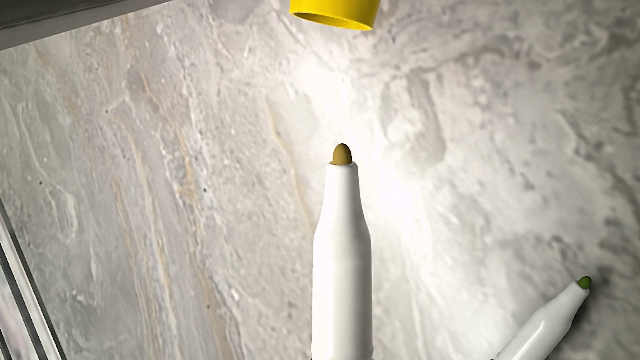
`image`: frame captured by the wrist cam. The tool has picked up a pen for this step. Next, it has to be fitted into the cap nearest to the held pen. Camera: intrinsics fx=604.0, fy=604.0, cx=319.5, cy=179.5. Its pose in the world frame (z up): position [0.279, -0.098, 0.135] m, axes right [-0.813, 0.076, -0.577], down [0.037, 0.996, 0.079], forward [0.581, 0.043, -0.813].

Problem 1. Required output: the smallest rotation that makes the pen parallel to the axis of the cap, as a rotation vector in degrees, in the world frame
[11, -3, -6]
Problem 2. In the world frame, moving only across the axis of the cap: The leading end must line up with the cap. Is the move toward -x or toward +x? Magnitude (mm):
+x, 3.4 mm
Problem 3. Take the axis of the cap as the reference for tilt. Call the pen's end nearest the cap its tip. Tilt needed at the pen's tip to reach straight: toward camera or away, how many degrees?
Away, 5.8°
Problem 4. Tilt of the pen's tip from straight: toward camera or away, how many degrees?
Toward, 5.8°
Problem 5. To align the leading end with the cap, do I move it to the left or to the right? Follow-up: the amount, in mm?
left, 4.4 mm
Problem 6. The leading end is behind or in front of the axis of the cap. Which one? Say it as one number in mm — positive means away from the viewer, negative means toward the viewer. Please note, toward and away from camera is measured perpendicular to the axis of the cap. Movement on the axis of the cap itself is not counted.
0.2
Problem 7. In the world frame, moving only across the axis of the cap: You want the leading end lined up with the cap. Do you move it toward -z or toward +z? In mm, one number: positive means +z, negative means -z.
2.6
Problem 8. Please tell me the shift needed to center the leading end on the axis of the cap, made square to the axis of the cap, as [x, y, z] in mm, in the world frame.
[3.4, -1.1, 2.6]
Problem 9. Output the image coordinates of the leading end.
(342, 142)
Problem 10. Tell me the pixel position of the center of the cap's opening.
(331, 21)
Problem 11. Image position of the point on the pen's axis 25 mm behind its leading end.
(342, 318)
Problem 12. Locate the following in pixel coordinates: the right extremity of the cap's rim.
(368, 28)
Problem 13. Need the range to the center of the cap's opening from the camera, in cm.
7.9 cm
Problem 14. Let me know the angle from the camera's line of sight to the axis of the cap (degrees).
83.6°
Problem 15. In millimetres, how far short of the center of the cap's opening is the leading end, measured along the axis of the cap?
14.9 mm
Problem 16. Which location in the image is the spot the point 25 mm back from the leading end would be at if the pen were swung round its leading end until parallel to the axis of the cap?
(306, 322)
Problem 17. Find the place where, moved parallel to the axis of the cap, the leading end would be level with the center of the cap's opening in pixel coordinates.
(365, 28)
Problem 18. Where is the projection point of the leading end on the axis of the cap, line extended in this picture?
(309, 136)
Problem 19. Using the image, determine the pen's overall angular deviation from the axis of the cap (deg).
12.6°
